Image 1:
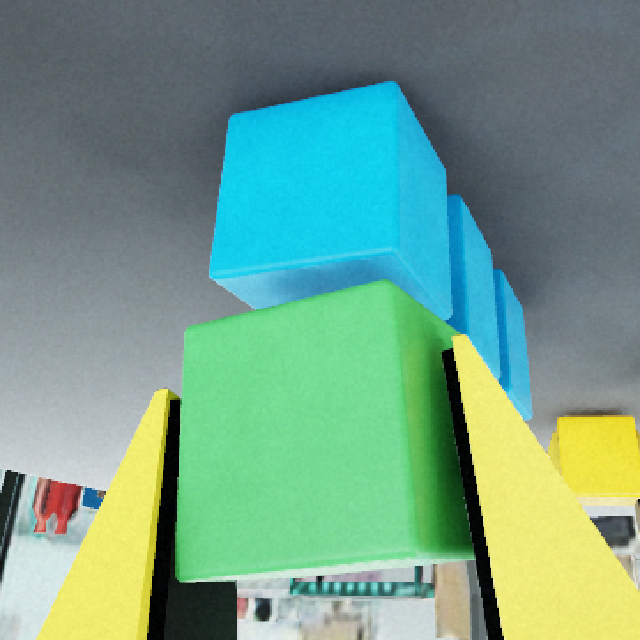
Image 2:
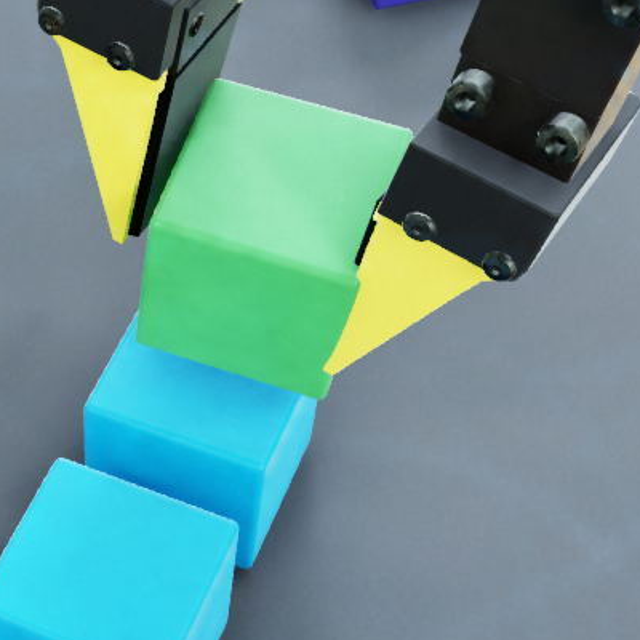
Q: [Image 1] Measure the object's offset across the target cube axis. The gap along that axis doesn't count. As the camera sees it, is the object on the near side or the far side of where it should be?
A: the near side
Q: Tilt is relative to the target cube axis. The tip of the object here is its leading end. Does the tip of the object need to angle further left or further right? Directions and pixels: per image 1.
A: Further right
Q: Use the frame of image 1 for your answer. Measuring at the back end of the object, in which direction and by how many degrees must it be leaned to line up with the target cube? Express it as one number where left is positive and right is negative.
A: +5.4°
